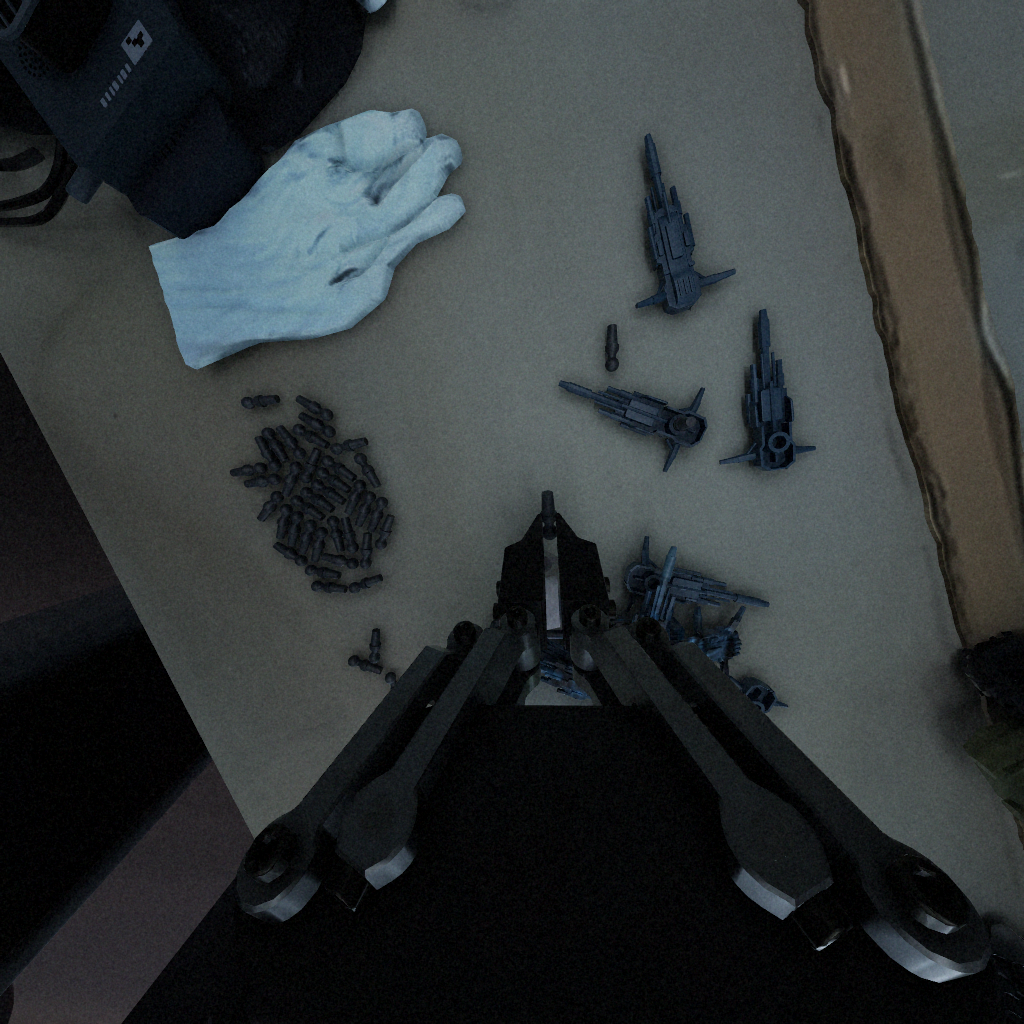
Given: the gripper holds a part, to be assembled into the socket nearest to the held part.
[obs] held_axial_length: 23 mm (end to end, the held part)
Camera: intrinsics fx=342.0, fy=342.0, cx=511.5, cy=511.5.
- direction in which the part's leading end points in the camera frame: [0.11, 0.87, 0.49]
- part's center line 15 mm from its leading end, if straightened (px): (548, 510)
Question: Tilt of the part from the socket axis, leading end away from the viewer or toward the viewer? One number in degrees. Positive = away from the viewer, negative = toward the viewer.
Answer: -1
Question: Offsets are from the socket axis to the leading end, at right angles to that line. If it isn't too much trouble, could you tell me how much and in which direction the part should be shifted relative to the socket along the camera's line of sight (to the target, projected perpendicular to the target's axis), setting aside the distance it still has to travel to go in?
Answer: 3 mm toward the camera
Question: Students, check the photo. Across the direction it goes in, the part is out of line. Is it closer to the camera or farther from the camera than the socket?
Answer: Farther
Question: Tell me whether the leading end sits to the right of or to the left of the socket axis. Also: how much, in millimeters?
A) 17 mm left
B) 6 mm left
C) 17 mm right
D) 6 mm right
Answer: D
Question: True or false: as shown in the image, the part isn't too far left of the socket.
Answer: True
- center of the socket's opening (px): (538, 564)
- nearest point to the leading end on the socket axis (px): (536, 543)
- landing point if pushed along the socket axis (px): (551, 559)
